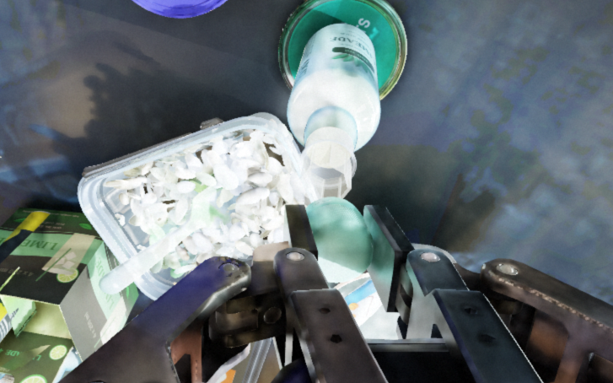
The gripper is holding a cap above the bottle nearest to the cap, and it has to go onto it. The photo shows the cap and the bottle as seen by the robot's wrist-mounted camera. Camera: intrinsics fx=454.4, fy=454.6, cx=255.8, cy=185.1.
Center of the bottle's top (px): [325, 184]
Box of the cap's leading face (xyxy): [297, 196, 361, 254]
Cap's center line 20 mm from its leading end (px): [338, 252]
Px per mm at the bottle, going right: 2.5
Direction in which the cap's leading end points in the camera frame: [-0.01, -0.37, 0.93]
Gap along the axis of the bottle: 14.8 mm
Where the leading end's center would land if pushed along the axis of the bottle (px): [331, 203]
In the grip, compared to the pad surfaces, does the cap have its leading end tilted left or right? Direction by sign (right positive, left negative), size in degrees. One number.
0
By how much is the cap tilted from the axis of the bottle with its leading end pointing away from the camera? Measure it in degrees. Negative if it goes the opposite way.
13
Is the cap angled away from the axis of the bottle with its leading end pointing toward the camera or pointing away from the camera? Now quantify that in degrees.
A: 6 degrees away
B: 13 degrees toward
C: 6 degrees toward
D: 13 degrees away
D
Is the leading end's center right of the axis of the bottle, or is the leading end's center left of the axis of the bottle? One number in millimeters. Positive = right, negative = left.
3.2
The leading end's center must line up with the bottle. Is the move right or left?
Left
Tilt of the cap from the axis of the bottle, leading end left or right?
Left
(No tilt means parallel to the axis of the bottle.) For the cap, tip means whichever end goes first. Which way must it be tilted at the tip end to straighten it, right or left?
right
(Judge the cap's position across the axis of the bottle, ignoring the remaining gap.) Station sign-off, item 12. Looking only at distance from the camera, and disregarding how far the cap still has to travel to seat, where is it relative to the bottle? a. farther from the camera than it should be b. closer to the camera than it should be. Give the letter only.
a
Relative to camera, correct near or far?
Near
